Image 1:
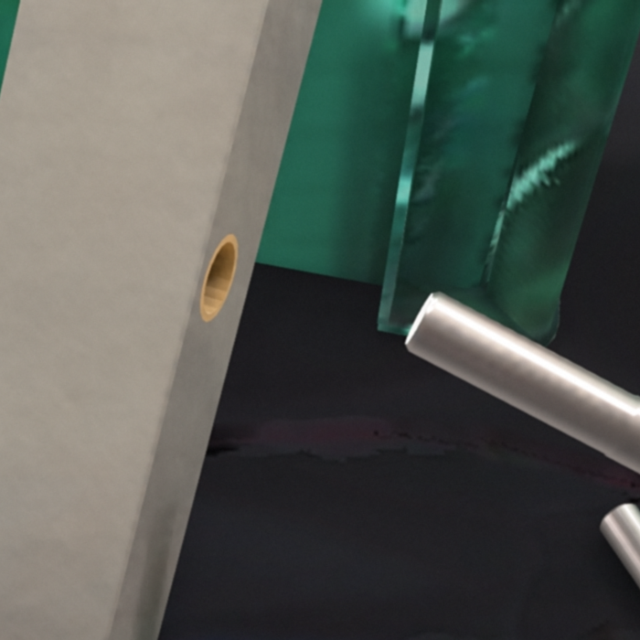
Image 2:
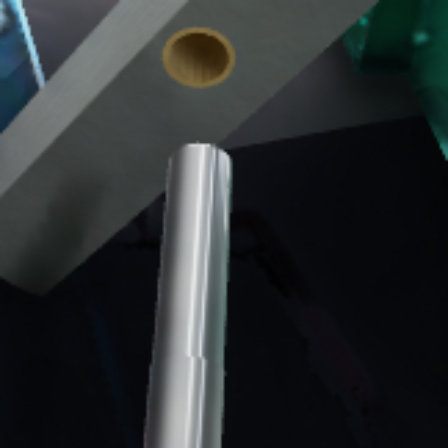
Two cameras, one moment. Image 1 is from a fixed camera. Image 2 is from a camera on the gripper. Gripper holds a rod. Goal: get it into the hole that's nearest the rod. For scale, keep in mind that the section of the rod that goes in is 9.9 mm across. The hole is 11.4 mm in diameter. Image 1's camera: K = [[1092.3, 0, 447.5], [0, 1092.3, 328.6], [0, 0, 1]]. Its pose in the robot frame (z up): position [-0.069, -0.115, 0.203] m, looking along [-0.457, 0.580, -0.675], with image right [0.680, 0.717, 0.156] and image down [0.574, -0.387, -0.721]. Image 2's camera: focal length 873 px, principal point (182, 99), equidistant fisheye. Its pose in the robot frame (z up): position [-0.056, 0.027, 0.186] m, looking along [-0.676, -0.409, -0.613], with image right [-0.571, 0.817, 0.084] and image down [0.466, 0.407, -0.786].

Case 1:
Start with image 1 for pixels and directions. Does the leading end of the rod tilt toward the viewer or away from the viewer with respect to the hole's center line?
Toward

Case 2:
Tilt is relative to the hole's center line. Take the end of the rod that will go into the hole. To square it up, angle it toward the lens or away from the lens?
Away from the lens

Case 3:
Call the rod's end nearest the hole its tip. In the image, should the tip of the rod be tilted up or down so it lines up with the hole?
down

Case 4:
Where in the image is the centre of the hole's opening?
(219, 278)

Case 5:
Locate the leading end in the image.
(418, 318)

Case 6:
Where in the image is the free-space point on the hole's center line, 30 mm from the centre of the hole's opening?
(407, 335)

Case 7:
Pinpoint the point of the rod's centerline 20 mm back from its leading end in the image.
(535, 380)

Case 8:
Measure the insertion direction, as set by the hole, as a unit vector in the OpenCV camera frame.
[-0.95, -0.29, 0.09]

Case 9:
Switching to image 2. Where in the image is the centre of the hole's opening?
(198, 58)

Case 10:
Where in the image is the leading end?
(200, 157)

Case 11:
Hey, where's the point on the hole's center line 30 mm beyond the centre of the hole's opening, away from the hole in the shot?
(189, 164)

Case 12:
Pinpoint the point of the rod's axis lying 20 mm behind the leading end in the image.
(193, 272)

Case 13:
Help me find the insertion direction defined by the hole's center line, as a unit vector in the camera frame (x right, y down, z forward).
[0.06, -0.61, 0.79]

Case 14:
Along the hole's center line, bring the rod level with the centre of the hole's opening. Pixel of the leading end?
(208, 48)

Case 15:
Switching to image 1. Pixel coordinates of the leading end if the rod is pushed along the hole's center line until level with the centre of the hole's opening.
(224, 259)
